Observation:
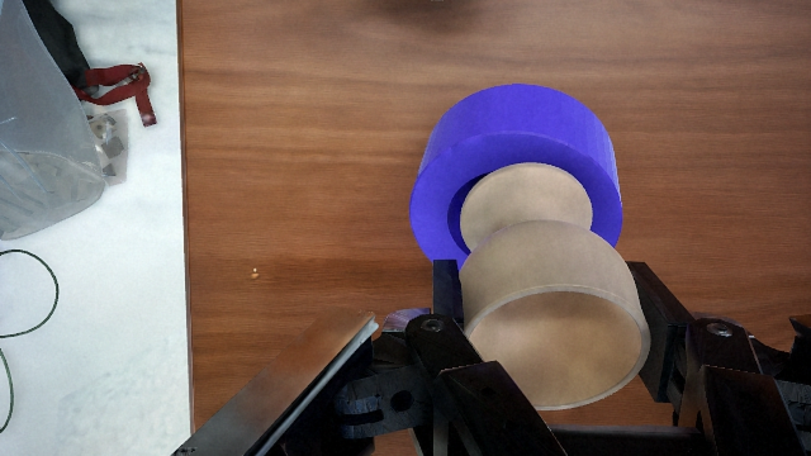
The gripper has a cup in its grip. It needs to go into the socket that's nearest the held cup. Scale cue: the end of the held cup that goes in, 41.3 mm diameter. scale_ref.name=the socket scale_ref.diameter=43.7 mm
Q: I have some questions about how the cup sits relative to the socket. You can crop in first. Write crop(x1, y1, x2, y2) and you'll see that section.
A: crop(340, 20, 710, 390)
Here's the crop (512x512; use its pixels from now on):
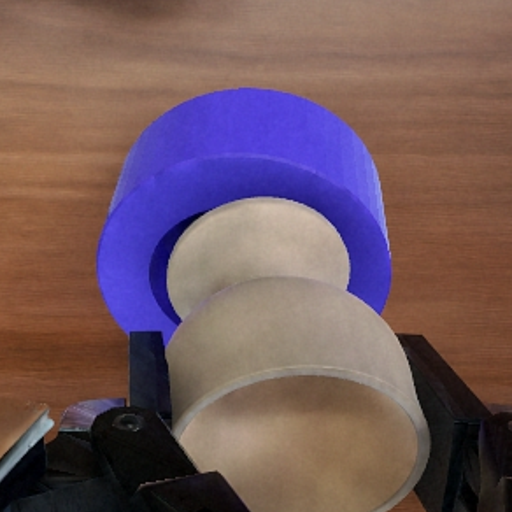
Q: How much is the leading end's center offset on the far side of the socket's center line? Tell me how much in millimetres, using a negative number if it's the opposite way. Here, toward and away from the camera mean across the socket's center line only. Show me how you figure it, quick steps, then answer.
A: Leading end at (255, 270), socket at (237, 281)
Gap along the axis ≈ 4.3 mm
Pushed straight in, it lands at (256, 259)
Its miss has a component of 23.5 px towards the camera
Scale that way ≈ 3.29 px/mm
Offset = 23.5 / 3.29 = 7.1 mm
So: -7.1
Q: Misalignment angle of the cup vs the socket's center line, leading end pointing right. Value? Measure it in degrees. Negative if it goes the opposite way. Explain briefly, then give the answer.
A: Leading end at (255, 270)
50 mm back along its center line: (287, 430)
If it were straight, that would be at (244, 434)
The difference has a component of 42.5 px right
At about 5.53 px/mm, that's 42.5 / 5.53 = 7.7 mm
Its rear end leans asin(7.7 / 50) = 9° that way, so its leading end points left
So: -9
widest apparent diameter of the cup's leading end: 180 px
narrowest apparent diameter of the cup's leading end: 140 px
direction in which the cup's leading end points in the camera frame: [0.04, -0.61, 0.79]
